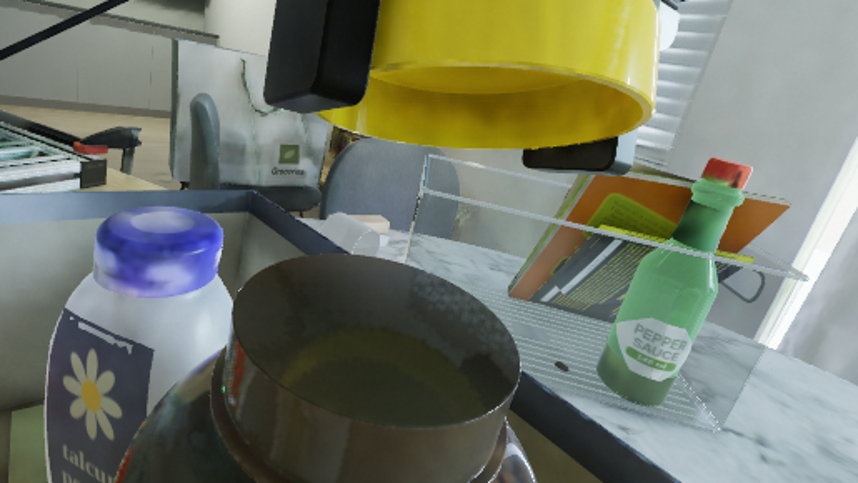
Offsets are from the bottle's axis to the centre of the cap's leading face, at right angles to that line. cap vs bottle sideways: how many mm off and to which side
6.5 mm, right
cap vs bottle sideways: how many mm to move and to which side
6.5 mm, left
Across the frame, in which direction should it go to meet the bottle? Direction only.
left
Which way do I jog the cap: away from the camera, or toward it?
toward
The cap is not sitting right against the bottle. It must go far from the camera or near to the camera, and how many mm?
Near to the camera, by 12.3 mm.
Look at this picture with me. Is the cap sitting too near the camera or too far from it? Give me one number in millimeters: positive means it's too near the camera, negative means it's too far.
-12.3 mm
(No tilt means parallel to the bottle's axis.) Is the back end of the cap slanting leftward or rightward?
It slants leftward.
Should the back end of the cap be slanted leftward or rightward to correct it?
It should be slanted rightward.
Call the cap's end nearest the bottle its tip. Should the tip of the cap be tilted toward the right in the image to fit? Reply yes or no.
no
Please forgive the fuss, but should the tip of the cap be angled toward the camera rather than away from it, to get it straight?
No
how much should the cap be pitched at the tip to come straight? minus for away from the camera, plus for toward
-18.6°
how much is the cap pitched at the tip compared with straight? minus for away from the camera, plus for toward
+18.6°
